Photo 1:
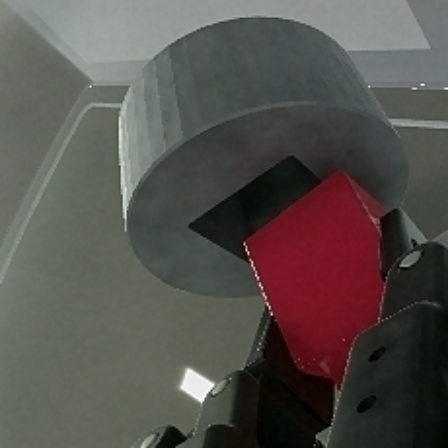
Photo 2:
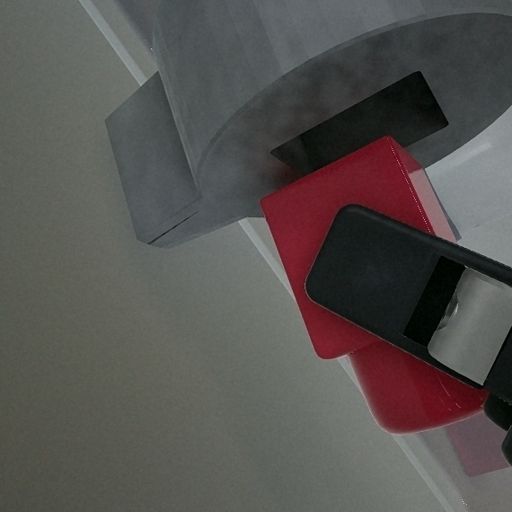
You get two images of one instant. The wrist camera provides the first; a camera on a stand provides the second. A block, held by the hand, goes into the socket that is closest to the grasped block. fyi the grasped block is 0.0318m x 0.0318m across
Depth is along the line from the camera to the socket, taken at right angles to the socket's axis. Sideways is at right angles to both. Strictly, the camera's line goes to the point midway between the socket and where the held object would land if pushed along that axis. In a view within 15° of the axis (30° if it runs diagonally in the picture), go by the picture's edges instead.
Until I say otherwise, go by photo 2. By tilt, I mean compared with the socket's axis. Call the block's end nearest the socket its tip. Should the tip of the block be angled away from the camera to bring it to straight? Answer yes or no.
yes

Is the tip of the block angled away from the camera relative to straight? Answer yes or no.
no

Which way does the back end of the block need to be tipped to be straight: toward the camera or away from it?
The back end needs to be tipped toward the camera.

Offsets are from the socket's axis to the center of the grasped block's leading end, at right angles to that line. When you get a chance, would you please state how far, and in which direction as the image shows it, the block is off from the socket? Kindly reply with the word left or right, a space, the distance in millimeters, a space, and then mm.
left 8.1 mm

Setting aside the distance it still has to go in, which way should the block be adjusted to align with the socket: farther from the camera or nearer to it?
Nearer
